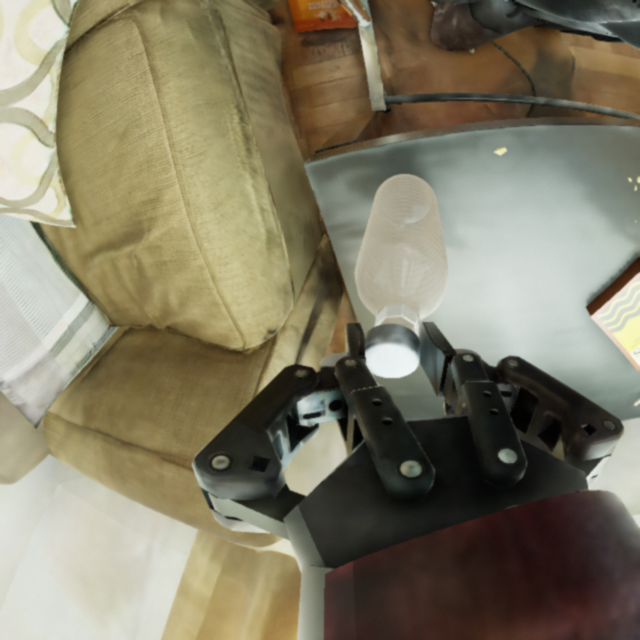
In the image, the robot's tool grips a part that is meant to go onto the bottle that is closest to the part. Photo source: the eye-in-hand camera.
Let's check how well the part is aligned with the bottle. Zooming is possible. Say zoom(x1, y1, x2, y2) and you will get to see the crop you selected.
zoom(340, 290, 440, 390)
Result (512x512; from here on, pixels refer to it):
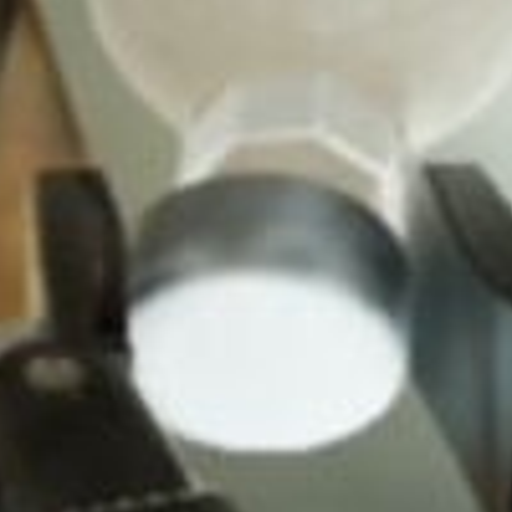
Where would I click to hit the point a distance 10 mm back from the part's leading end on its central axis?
(256, 347)
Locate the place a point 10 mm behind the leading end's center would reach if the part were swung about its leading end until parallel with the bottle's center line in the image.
(256, 342)
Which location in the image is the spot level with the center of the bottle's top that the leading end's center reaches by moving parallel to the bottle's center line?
(270, 211)
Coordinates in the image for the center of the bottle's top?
(289, 212)
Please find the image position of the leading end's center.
(264, 271)
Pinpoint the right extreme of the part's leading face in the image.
(408, 284)
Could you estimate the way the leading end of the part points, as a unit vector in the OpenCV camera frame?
[0.21, -0.71, 0.68]
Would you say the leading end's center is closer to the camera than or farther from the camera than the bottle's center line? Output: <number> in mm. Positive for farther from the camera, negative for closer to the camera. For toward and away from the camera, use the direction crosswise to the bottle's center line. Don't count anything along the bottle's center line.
0
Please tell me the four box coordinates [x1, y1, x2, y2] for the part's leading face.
[120, 169, 409, 361]
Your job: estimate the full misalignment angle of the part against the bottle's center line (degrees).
4
